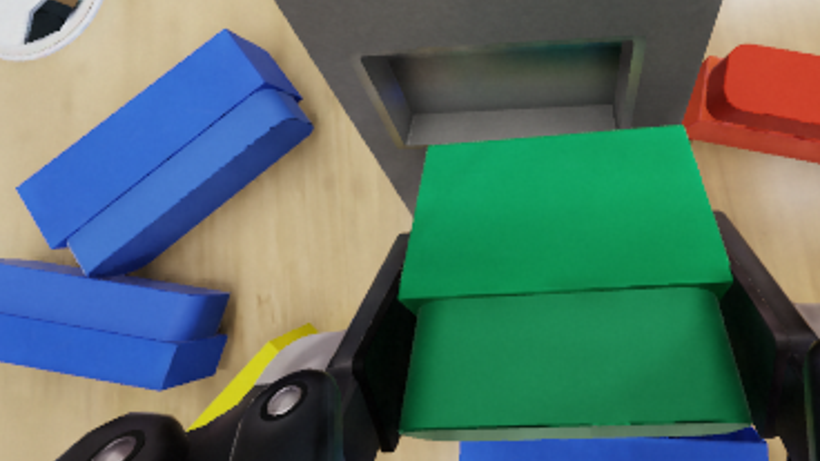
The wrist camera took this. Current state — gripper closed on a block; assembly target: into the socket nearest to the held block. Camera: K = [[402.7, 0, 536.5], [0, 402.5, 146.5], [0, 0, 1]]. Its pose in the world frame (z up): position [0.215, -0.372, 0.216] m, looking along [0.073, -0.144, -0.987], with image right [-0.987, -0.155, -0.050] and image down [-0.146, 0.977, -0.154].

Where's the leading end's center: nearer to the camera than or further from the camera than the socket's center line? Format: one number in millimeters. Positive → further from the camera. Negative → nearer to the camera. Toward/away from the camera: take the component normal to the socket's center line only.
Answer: 10
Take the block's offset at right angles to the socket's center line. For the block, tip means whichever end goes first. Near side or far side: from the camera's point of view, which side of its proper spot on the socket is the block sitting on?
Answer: Far side
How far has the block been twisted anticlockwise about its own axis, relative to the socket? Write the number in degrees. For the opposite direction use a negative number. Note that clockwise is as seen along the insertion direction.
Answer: 2.7
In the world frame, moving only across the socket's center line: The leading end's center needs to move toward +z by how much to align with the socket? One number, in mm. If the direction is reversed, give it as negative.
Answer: 10
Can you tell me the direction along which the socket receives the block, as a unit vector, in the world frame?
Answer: [0.17, -0.86, -0.49]
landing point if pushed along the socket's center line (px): [554, 124]
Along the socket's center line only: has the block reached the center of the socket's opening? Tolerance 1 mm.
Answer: no
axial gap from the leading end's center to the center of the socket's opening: 17 mm
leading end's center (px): [557, 171]
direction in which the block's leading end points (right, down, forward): [-0.01, -0.78, 0.63]
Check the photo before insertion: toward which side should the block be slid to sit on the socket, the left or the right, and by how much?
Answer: The left, 15 mm
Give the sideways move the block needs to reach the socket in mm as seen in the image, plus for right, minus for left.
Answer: -15 mm
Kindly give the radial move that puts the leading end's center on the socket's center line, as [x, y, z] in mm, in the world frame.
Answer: [14.6, -2.6, 9.8]
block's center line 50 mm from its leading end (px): [569, 381]
